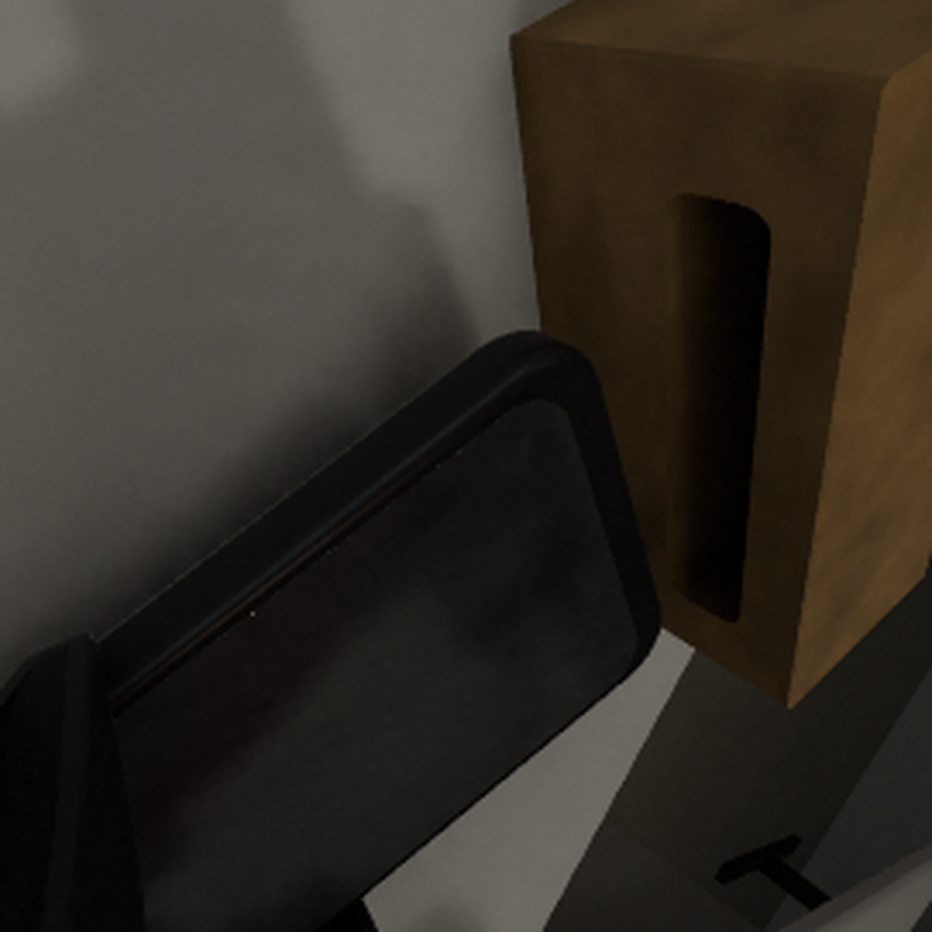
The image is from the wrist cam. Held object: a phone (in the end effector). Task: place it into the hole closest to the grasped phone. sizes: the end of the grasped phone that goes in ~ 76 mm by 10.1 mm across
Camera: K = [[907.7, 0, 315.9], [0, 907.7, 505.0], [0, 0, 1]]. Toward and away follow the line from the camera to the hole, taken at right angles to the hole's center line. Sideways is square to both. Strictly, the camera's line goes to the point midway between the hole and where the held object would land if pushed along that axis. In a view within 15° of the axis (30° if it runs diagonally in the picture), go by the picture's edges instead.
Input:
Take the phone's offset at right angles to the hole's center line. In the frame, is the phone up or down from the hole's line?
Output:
It's up from the line in the frame.
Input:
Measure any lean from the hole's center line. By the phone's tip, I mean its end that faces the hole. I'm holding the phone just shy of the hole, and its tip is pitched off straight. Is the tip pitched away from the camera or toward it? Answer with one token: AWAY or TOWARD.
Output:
TOWARD
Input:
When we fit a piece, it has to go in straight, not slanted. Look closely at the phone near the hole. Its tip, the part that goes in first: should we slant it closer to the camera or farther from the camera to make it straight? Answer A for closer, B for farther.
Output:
B
